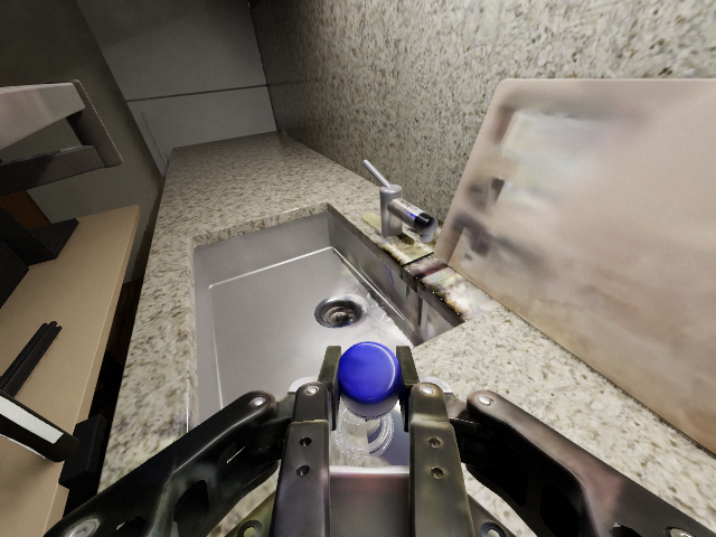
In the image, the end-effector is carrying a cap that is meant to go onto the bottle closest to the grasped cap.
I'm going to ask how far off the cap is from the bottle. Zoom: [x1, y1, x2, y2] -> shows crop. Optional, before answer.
[330, 360, 460, 490]
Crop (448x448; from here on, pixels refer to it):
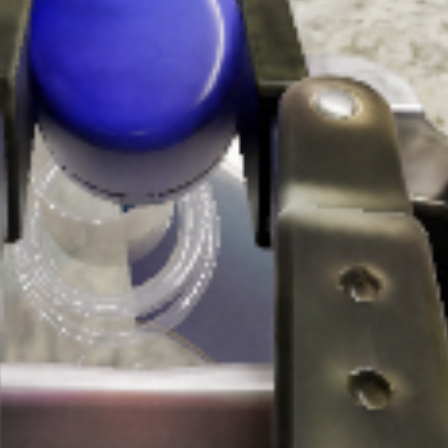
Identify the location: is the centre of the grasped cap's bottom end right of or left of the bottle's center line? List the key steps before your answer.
Leading end at (137, 95), bottle at (100, 144)
Gap along the axis ≈ 8.7 mm
Pushed straight on, it lands at (140, 127)
Its miss has a component of 42.0 px right
Scale that way ≈ 6.5 px/mm
Offset = 42.0 / 6.5 = 6.5 mm
Answer: Right
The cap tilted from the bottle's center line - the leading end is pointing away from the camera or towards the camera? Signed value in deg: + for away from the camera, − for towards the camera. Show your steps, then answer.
If it were straight, the cap would be seen about 31° from end-on
It's seen about 21° from end-on
Its top leans 31 - 21 = 10° towards the camera, so its leading end points away from the camera
Answer: 10
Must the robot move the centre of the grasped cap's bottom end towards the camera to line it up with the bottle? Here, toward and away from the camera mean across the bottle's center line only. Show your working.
Leading end at (137, 95), bottle at (100, 144)
Gap along the axis ≈ 8.7 mm
Pushed straight on, it lands at (140, 127)
Its miss has a component of 11.8 px away from the camera
Scale that way ≈ 6.24 px/mm
Offset = 11.8 / 6.24 = 1.9 mm
Answer: Yes
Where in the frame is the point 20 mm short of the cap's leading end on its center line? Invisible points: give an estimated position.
(132, 37)
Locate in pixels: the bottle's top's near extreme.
(109, 230)
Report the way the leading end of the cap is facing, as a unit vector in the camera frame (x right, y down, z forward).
[0.07, 0.70, 0.71]
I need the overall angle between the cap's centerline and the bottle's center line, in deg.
10°
